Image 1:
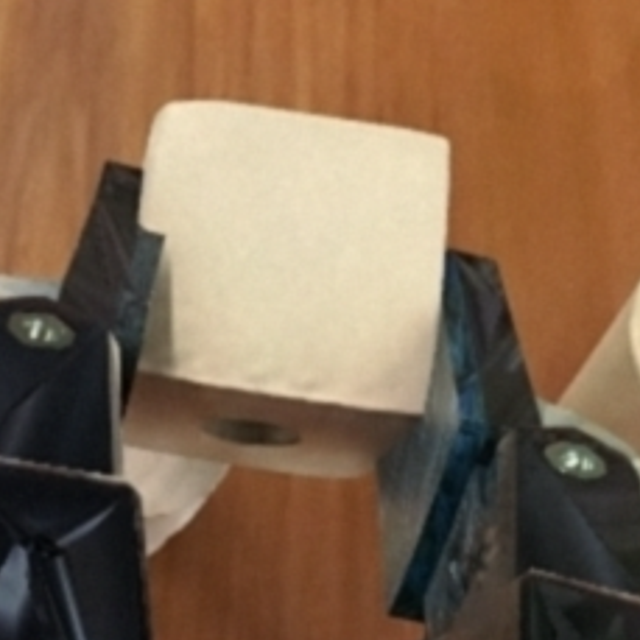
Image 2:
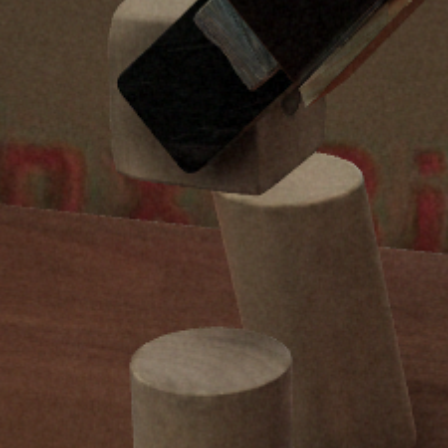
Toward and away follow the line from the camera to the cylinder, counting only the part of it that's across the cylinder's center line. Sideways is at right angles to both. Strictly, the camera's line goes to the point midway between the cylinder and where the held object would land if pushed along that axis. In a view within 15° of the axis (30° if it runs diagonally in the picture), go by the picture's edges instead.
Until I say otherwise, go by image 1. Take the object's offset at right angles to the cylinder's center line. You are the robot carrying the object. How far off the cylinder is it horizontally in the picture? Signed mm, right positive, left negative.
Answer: +8 mm
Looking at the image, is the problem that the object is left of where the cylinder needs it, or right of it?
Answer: It's right of it.
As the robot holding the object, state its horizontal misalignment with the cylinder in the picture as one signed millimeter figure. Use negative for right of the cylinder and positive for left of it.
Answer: -8 mm
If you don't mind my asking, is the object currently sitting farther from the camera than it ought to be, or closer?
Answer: farther
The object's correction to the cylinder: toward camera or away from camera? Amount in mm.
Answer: Toward camera, 4 mm.
